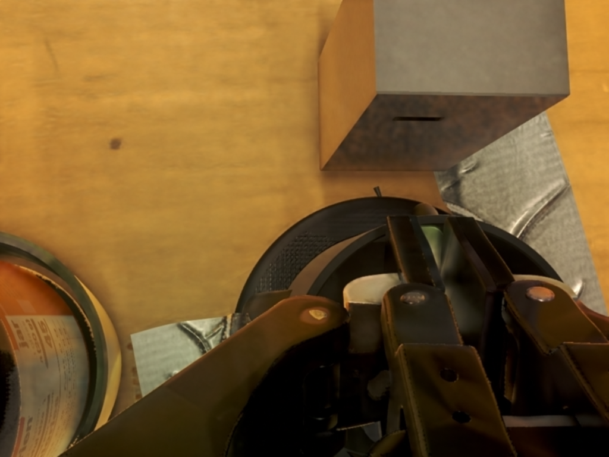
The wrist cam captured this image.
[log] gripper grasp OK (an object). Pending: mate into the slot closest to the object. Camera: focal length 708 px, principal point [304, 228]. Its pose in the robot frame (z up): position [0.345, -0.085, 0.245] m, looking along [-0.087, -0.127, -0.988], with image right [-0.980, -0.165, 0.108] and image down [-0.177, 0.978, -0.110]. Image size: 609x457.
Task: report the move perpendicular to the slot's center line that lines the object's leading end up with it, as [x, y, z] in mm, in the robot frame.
[-0.5, -0.1, -3.4]
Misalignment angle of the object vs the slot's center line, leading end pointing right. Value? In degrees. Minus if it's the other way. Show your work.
Leading end at [423, 225]
10 mm back along its center line: [425, 265]
If it were straight, that would be at [425, 265]
The difference has a component of 0.3 px left
At about 4.12 px/mm, that's 0.3 / 4.12 = 0.1 mm
Its back end leans asin(0.1 / 10) = 1° that way, so its leading end points right
Final answer: 1
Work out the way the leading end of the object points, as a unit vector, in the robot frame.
[0.18, -0.98, 0.00]
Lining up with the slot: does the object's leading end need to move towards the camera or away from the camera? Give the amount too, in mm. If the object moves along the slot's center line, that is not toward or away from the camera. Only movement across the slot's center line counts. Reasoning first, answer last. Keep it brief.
Leading end at [423, 225], slot at [418, 118]
Gap along the axis ≈ 27.9 mm
Pushed straight in, it lands at [419, 115]
Its miss has a component of 3.5 px towards the camera
Scale that way ≈ 1.01 px/mm
Offset = 3.5 / 1.01 = 3.5 mm
Final answer: away, 3.5 mm
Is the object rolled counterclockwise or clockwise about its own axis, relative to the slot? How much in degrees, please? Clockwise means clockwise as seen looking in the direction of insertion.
counterclockwise, 14°
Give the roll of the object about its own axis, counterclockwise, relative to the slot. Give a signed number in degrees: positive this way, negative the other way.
14
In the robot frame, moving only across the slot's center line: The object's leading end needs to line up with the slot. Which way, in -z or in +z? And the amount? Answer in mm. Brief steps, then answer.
Move right ≈ -0.5 mm, along [-0.95, -0.18, 0.27]
Move away from the camera ≈ 3.4 mm, along [-0.27, -0.05, -0.96]
z: -0.5 × 0.27 + 3.4 × -0.96 = -3.4 mm
Final answer: -z, 3.4 mm
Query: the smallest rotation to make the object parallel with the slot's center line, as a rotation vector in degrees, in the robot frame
[0, 0, 0]
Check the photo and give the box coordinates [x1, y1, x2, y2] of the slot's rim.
[394, 116, 442, 121]
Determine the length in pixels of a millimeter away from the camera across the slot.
1.0
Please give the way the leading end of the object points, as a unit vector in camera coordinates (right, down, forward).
[-0.01, -0.99, 0.10]
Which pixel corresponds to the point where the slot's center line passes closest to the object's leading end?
[422, 226]
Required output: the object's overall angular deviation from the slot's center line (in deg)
0°
